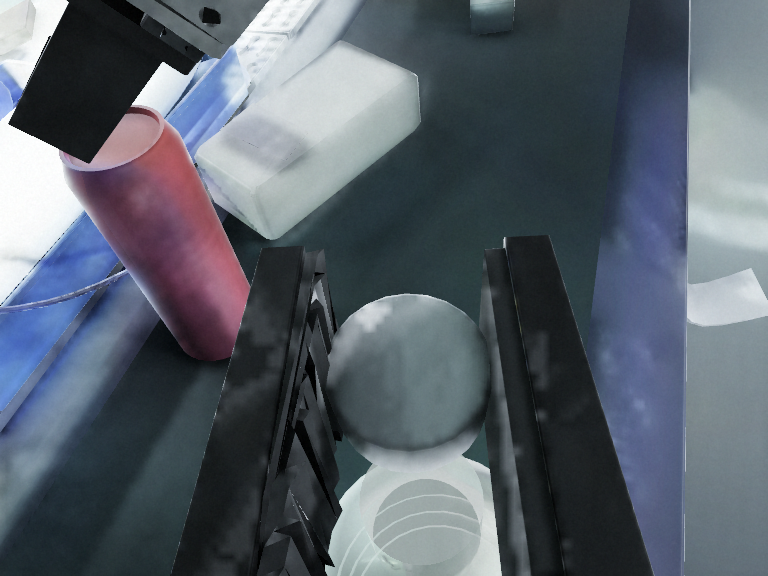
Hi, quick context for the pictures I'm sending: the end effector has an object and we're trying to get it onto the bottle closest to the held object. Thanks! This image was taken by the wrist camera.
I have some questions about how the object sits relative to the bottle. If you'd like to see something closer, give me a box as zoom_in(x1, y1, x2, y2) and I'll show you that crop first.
zoom_in(270, 206, 640, 576)
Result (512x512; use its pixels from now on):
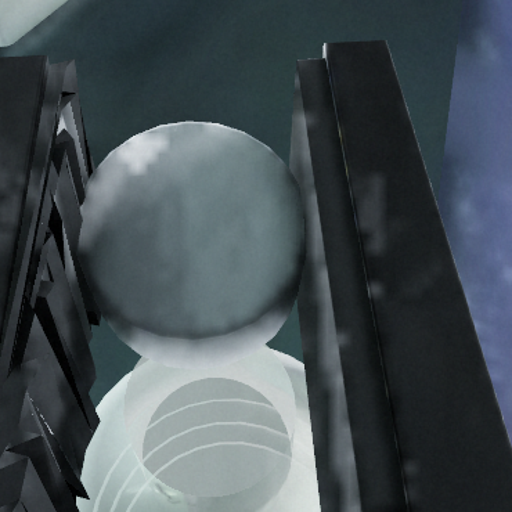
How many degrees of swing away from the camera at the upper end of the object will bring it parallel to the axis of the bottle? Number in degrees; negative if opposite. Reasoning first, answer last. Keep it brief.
Leading end at [195, 265]
10 mm back along its center line: [191, 233]
If it were straight, that would be at [189, 223]
The difference has a component of 10.1 px toward the camera
At about 7.96 px/mm, that's 10.1 / 7.96 = 1.3 mm
Its upper end leans asin(1.3 / 10) = 7° that way, so its leading end points away from the camera
Final answer: 7
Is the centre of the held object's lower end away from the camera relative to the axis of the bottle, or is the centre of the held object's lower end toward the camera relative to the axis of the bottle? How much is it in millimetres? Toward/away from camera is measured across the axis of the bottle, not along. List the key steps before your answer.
Leading end at [195, 265], bottle at [208, 404]
Gap along the axis ≈ 16.8 mm
Pushed straight on, it lands at [203, 323]
Its miss has a component of 81.1 px away from the camera
Scale that way ≈ 7.41 px/mm
Offset = 81.1 / 7.41 = 10.9 mm
Final answer: Away, 10.9 mm
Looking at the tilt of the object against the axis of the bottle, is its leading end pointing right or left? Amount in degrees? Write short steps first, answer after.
Leading end at [195, 265]
10 mm back along its center line: [191, 233]
If it were straight, that would be at [189, 223]
The difference has a component of 1.0 px right
At about 9.11 px/mm, that's 1.0 / 9.11 = 0.1 mm
Its upper end leans asin(0.1 / 10) = 1° that way, so its leading end points left
Final answer: Left, 1°
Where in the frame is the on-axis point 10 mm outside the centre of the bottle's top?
[204, 376]
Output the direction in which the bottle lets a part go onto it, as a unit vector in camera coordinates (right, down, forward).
[0.10, 0.61, 0.78]
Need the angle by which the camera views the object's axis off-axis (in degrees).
20°
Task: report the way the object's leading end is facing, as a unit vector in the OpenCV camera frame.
[0.08, 0.51, 0.86]
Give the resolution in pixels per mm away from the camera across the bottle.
7.9
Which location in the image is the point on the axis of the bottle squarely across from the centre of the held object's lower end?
[200, 354]
